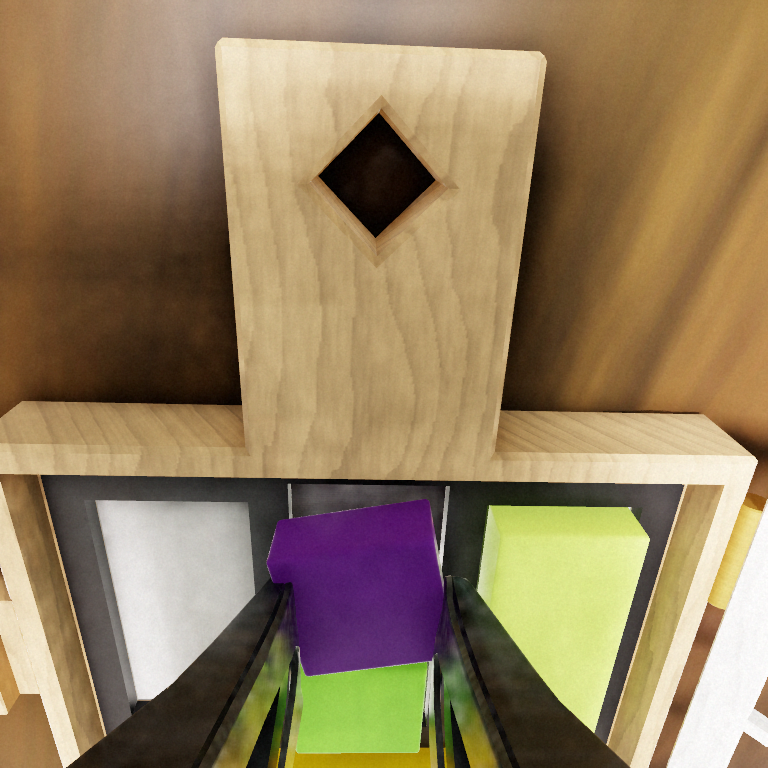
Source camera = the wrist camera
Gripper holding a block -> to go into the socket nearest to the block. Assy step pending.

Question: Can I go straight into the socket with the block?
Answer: No. Roll the block 12° clockwise, as seen from its tail end. Then slide it straight in.
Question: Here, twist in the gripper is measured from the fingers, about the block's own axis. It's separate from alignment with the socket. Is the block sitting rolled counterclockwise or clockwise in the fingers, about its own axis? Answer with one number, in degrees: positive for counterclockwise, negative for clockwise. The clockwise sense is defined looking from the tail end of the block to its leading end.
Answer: 12
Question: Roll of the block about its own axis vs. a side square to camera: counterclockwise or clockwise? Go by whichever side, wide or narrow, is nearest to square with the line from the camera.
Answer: Counterclockwise
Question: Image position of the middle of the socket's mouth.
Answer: (367, 549)
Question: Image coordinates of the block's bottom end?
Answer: (366, 566)
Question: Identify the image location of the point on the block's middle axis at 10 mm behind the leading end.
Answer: (364, 608)
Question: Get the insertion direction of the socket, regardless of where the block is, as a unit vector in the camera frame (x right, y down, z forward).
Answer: [-0.03, -0.41, 0.91]
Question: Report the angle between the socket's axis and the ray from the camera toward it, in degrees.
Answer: 41°
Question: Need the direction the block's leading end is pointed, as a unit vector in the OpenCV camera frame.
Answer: [0.00, -0.42, 0.91]
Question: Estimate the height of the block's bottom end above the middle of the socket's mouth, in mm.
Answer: 4.8 mm
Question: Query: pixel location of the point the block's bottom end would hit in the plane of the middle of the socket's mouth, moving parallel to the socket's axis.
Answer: (366, 549)
